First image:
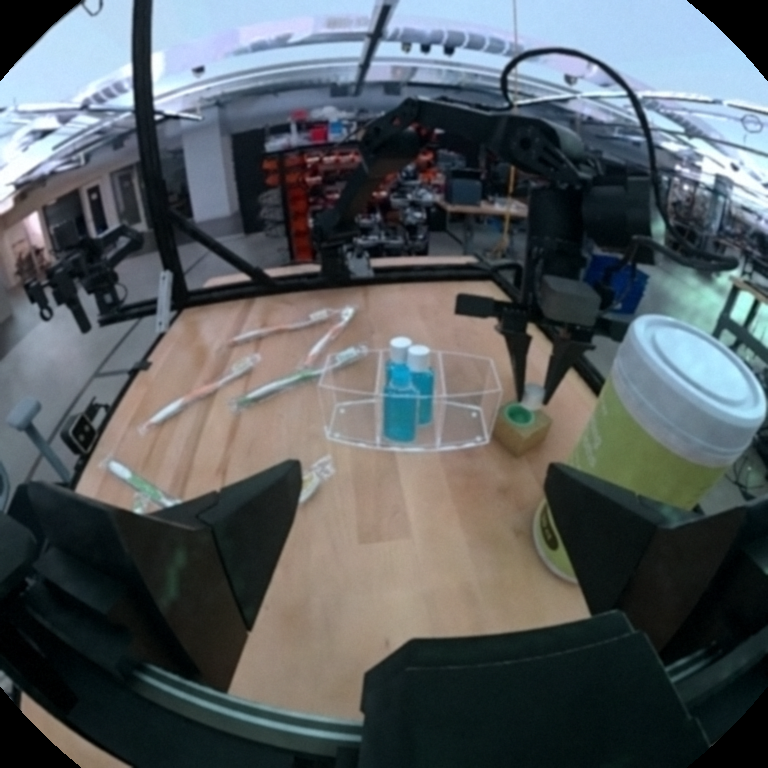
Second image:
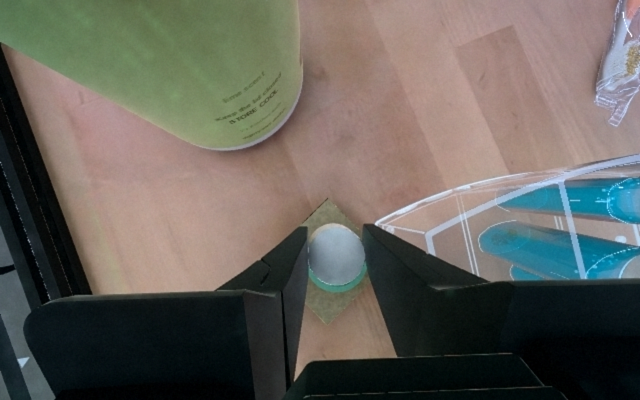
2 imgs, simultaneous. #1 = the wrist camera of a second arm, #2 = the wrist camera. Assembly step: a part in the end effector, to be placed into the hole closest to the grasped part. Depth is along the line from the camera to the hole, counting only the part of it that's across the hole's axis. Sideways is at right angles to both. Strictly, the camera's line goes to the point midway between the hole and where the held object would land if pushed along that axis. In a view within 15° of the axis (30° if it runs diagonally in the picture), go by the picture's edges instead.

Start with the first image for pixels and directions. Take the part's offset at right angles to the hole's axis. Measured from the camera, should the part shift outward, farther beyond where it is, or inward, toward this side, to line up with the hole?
Outward
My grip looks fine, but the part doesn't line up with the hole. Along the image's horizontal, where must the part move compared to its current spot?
To the left of it.
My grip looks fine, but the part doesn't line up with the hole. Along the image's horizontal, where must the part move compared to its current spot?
To the left of it.
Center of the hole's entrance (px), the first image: (519, 414)
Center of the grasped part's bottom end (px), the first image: (530, 402)
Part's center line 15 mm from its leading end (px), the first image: (533, 391)
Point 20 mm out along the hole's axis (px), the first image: (524, 400)
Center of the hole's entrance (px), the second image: (336, 260)
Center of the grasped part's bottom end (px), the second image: (333, 249)
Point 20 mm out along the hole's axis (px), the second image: (340, 269)
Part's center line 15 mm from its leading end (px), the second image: (335, 254)
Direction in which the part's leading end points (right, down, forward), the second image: [-0.02, 0.05, 1.00]
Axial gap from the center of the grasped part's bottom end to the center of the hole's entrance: 27.5 mm
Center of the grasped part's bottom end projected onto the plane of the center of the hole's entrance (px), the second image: (329, 241)
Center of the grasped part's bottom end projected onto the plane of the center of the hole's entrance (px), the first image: (523, 421)
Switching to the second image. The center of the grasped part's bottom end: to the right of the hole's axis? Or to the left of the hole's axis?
Left
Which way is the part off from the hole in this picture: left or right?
left
